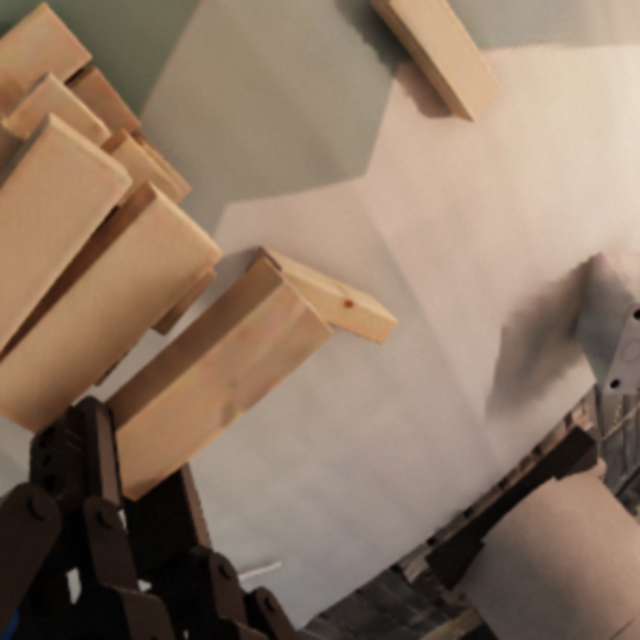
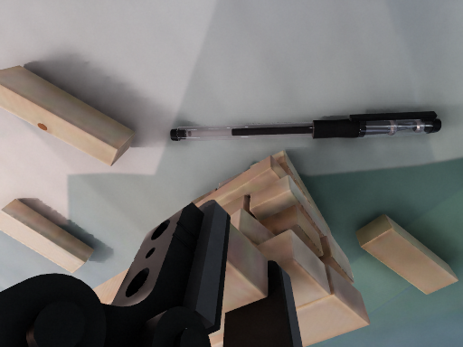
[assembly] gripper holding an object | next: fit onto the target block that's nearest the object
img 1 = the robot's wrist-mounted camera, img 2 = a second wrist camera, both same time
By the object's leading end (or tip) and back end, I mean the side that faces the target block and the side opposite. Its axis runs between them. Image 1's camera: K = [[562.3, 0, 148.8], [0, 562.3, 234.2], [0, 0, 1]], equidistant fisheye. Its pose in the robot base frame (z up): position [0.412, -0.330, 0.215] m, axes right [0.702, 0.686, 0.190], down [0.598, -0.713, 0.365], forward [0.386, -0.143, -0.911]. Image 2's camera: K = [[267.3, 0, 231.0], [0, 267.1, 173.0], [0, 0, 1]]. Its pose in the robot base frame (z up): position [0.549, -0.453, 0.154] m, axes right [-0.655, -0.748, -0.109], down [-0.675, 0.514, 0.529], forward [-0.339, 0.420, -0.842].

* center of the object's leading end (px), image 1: (189, 373)
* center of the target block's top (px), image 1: (91, 330)
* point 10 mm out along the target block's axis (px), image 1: (95, 351)
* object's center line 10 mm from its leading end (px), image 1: (198, 395)
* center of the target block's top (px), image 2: (234, 308)
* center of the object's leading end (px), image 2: (169, 276)
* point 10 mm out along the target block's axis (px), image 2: (231, 333)
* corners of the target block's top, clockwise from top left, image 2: (154, 319), (293, 256), (333, 295), (193, 345)
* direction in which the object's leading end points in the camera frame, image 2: [0.10, -0.52, 0.85]
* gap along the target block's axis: 1.0 mm
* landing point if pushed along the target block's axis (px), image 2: (170, 273)
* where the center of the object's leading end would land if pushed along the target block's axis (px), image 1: (188, 371)
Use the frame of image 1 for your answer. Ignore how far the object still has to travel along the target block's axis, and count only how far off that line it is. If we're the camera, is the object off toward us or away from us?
away from us
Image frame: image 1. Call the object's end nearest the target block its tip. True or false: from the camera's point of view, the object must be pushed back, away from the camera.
False
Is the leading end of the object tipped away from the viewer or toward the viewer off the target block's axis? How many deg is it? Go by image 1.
0°
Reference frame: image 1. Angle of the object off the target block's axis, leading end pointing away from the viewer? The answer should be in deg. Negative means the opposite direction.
0
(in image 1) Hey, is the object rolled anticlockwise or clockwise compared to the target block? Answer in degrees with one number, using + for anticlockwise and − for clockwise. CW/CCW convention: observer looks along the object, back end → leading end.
-2
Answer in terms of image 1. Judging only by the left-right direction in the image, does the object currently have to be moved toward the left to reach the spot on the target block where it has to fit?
Yes
